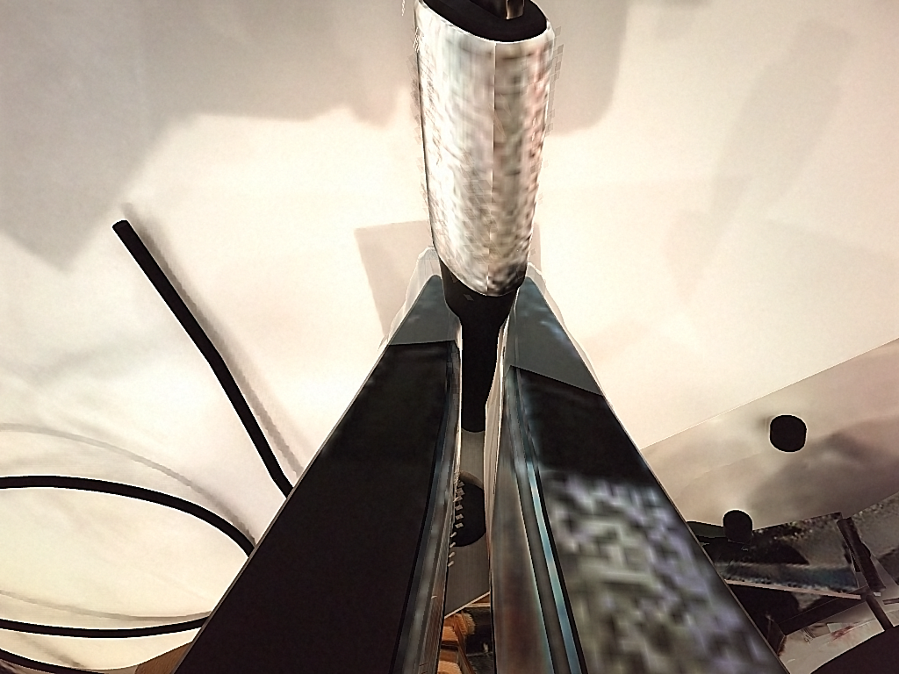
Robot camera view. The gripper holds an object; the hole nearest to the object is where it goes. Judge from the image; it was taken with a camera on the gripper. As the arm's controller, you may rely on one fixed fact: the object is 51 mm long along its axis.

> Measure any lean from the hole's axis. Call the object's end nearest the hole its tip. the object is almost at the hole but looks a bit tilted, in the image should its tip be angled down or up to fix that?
its tip should be angled up.
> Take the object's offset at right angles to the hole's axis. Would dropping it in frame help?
Yes
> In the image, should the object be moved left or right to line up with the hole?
Left
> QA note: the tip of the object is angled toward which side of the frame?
Left
